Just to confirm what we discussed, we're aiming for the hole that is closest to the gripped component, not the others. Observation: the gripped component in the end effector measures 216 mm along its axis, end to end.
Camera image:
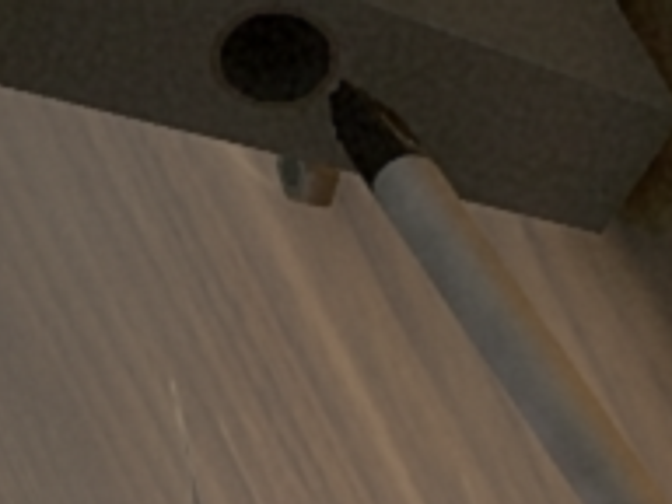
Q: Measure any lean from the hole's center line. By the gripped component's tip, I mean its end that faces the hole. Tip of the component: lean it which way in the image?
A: Right
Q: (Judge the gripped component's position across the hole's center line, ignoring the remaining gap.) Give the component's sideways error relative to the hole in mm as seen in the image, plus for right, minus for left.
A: +3.8 mm
